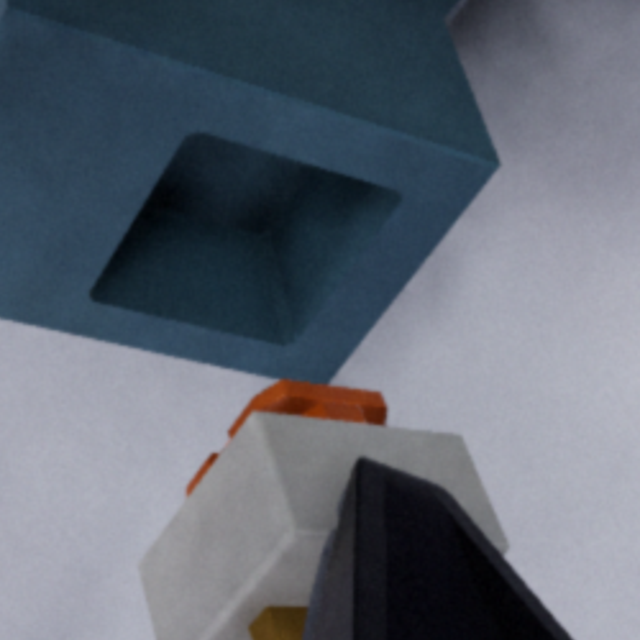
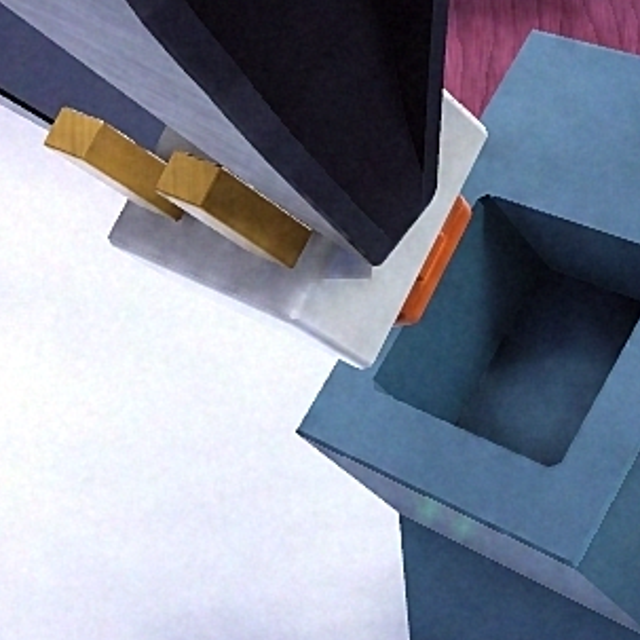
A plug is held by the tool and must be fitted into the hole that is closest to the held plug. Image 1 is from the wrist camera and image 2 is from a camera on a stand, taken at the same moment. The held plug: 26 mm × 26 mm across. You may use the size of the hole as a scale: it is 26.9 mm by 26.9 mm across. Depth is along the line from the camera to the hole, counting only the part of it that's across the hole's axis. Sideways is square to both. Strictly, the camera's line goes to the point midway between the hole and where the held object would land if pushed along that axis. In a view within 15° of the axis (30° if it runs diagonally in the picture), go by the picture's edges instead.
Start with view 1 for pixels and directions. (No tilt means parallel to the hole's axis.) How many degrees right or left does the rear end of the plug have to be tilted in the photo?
6° left.

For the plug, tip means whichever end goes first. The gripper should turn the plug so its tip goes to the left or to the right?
So the tip goes to the right.

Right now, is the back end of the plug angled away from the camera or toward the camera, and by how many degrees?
Away from the camera, 3 degrees

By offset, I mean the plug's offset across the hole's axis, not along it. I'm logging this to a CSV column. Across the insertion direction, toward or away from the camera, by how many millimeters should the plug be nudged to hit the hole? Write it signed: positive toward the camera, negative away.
6.8

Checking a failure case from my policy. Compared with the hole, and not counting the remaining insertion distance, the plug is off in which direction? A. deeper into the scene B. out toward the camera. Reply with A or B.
A
